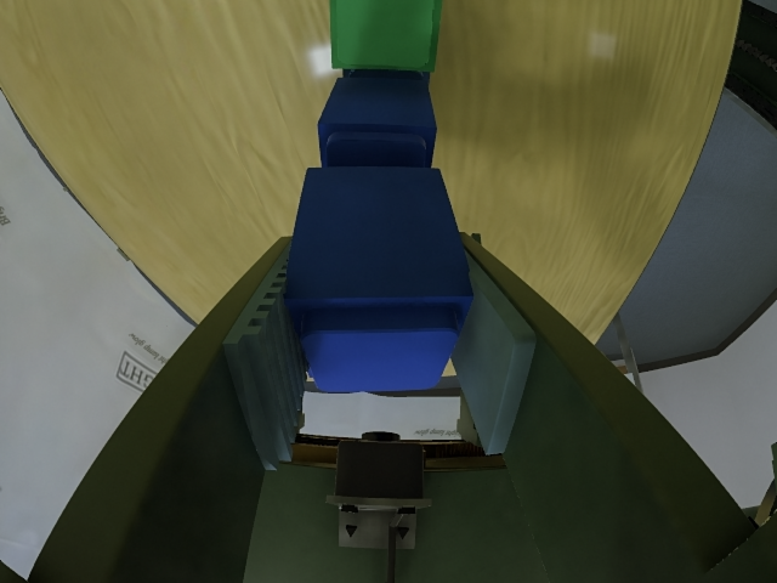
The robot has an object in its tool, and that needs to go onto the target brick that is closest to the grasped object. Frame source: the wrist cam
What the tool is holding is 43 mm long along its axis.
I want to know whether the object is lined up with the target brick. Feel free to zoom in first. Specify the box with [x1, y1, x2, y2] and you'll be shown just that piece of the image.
[190, 60, 590, 460]
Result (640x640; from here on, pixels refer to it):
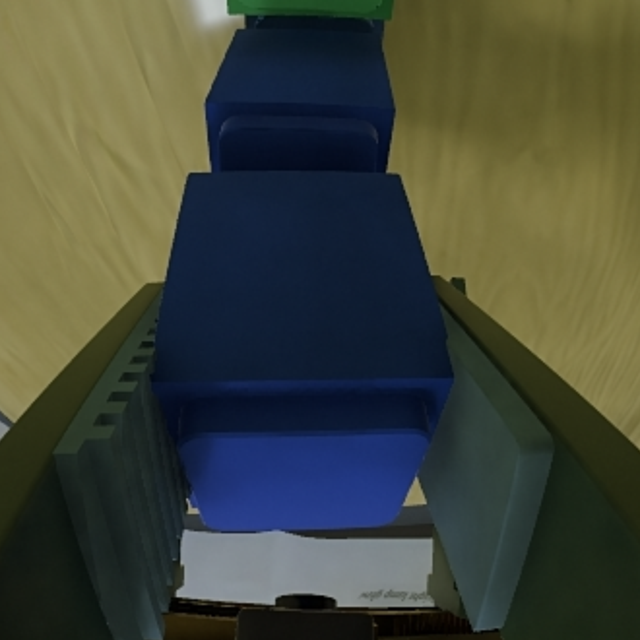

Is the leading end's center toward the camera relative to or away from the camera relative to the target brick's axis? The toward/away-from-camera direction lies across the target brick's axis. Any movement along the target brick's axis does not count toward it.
away

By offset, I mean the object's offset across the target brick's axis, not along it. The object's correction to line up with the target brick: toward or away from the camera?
Toward

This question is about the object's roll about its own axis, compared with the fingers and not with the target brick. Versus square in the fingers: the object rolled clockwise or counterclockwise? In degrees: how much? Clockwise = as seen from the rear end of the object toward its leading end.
1 degree clockwise

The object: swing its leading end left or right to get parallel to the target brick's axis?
right

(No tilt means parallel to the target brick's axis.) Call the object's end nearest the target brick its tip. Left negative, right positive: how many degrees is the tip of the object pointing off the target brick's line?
-4°

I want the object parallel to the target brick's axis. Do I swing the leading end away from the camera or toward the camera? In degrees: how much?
2 degrees toward

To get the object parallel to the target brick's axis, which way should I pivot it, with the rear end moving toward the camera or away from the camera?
away
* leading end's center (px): (292, 250)
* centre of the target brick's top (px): (296, 194)
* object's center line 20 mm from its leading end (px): (295, 341)
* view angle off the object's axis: 40 degrees
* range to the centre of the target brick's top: 9.8 cm
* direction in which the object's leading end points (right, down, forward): [-0.06, -0.79, 0.60]
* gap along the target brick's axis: 10.6 mm
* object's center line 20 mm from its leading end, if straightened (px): (284, 344)
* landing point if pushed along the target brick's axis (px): (295, 212)
